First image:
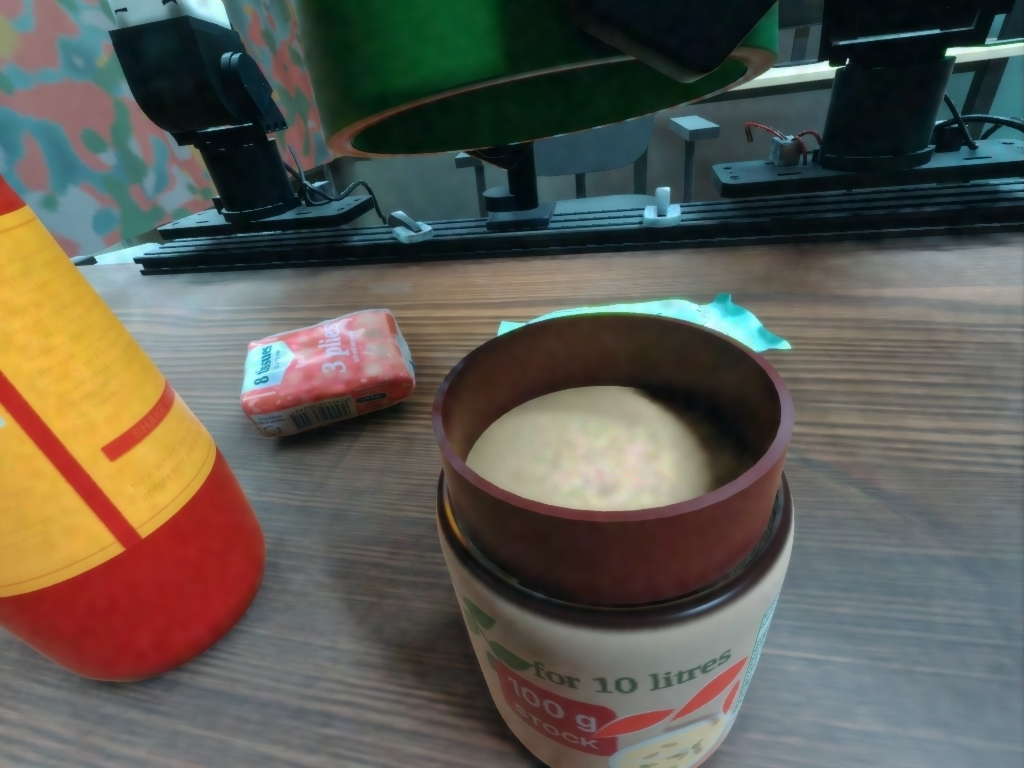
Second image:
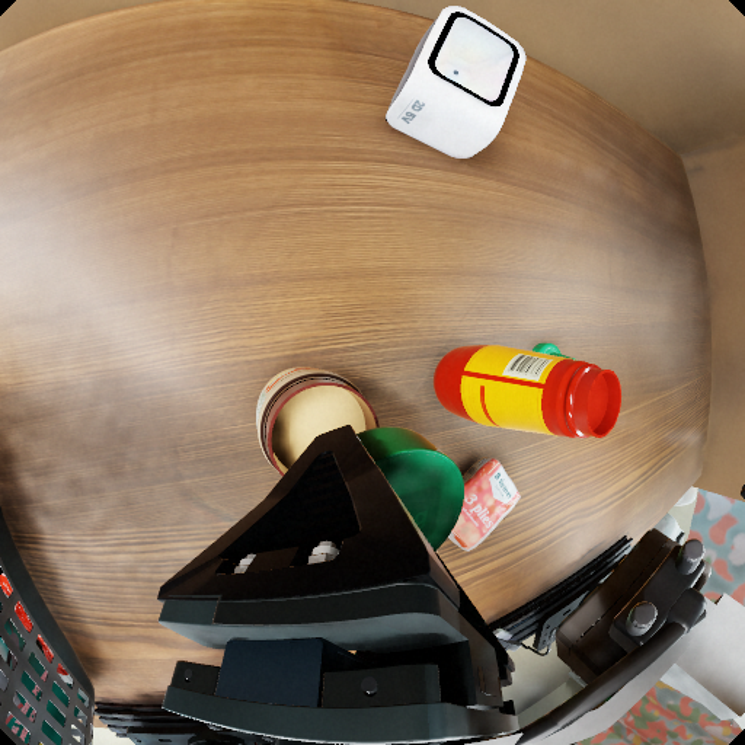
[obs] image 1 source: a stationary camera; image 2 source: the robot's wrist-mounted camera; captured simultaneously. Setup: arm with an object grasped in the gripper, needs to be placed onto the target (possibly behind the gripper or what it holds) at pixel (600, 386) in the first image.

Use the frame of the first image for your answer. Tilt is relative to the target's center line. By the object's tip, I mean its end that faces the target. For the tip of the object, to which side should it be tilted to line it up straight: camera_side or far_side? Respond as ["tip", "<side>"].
["tip", "far_side"]
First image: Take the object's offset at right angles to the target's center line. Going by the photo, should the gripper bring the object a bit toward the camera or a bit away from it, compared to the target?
A bit toward the camera, 19.0 mm.
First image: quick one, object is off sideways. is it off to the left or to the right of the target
to the left
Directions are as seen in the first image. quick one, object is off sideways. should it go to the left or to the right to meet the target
to the right
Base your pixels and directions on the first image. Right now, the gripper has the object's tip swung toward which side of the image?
Right
